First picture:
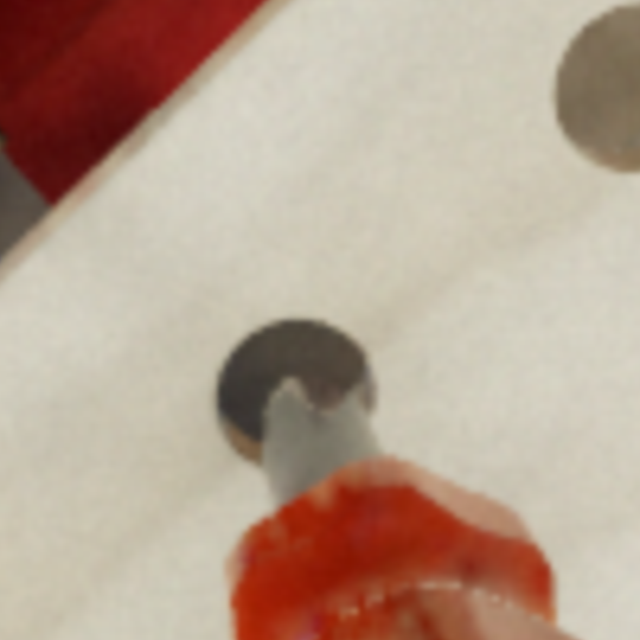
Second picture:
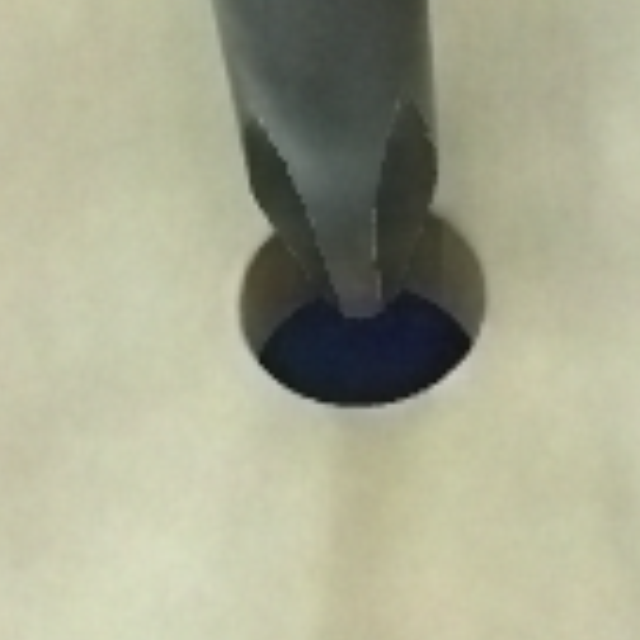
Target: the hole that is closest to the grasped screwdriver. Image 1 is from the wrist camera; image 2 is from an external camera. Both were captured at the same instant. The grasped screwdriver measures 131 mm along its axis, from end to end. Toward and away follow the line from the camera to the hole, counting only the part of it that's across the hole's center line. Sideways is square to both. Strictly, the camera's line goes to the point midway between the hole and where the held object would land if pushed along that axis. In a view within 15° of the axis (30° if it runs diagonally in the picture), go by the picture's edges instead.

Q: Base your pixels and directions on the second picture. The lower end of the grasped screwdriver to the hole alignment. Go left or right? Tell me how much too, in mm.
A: left, 0.1 mm
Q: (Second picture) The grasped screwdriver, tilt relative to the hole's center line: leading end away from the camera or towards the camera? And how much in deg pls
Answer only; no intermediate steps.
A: 0°
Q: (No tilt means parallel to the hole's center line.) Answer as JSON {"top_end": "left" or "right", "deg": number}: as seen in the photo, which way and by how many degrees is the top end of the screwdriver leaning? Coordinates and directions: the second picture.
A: {"top_end": "left", "deg": 3}
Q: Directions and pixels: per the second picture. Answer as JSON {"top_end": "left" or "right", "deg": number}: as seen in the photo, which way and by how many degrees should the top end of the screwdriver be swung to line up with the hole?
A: {"top_end": "right", "deg": 3}
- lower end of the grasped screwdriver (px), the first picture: (298, 397)
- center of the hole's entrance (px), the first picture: (295, 397)
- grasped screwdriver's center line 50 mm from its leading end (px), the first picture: (373, 598)
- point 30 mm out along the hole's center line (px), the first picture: (326, 492)
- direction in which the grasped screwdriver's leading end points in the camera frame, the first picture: [0.01, -0.44, 0.90]
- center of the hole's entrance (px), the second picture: (361, 298)
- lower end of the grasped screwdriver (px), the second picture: (362, 291)
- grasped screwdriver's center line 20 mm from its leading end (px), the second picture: (327, 54)
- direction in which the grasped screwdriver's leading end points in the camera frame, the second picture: [0.17, 0.39, 0.91]
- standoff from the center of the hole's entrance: 1.1 mm
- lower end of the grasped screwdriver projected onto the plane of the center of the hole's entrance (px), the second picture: (363, 301)
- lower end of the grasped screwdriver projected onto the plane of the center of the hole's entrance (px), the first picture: (297, 394)
